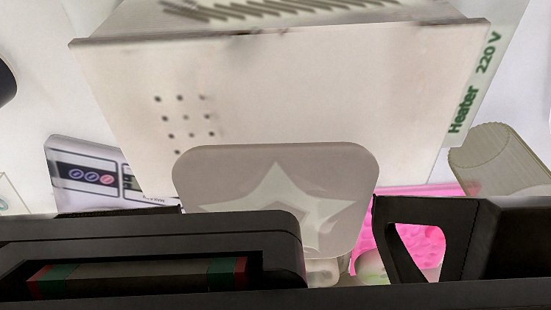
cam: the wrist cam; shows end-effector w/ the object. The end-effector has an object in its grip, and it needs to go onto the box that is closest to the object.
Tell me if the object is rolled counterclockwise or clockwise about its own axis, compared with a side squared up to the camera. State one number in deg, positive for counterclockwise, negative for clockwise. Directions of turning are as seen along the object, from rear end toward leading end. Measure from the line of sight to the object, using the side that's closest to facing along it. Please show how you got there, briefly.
Across its leading end, its midline runs from (191, 209) to (362, 204)
Square to the camera, that would run from (191, 209) to (362, 205)
So it's rolled about 1° counterclockwise
=> 1
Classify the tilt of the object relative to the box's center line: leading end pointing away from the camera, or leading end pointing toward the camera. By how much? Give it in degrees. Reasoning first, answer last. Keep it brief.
Leading end at (277, 207)
10 mm back along its center line: (278, 225)
If it were straight, that would be at (278, 224)
The difference has a component of 1.0 px away from the camera
At about 1.48 px/mm, that's 1.0 / 1.48 = 0.7 mm
Its rear end leans asin(0.7 / 10) = 4° that way, so its leading end points toward the camera
=> 4° toward
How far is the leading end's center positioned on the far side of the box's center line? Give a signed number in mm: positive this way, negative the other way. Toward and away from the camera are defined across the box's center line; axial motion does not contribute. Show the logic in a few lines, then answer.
Leading end at (277, 207), box at (283, 128)
Gap along the axis ≈ 29.3 mm
Pushed straight on, it lands at (276, 164)
Its miss has a component of 34.7 px away from the camera
Scale that way ≈ 1.69 px/mm
Offset = 34.7 / 1.69 = 20.5 mm
=> 20.5
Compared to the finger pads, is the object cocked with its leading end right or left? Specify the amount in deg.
Hard to tell from this view: probably between 23° left and 63° right. A closer look or another angle would help.
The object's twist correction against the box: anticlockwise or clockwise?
The twist correction is anticlockwise.
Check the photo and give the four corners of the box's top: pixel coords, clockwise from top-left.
(61, 42), (495, 21), (427, 185), (145, 199)
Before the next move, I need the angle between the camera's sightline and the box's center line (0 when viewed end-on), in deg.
34
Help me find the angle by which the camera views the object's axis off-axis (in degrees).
52
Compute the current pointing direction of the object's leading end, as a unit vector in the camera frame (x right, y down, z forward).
[-0.04, -0.80, 0.60]
